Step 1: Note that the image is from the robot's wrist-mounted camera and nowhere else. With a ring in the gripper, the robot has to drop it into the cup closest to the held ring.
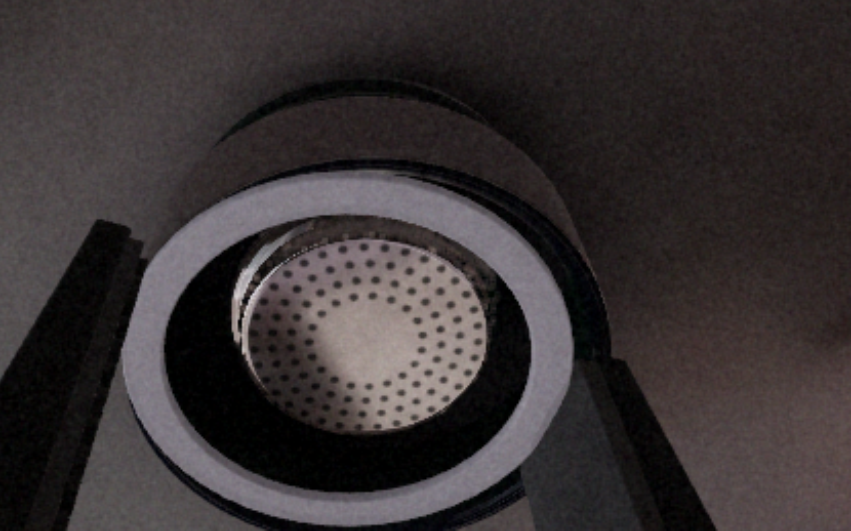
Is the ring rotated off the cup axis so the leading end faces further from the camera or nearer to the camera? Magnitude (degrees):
2° nearer

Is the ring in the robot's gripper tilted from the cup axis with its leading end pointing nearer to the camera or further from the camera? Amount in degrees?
2° nearer

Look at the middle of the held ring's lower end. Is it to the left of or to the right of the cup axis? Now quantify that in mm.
3 mm left

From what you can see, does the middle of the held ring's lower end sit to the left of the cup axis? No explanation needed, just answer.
yes

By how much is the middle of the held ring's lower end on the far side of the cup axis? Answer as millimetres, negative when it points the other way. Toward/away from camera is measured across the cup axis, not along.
-6

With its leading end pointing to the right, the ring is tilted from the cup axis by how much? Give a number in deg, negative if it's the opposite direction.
+1

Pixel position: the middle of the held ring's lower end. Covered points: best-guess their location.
(347, 361)

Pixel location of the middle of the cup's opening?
(367, 373)

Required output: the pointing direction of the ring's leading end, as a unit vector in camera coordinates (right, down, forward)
[0.00, -0.46, 0.89]

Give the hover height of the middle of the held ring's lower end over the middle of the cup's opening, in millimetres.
5

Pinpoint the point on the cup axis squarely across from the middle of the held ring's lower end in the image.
(369, 398)

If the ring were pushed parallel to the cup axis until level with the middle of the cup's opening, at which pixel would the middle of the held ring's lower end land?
(347, 337)
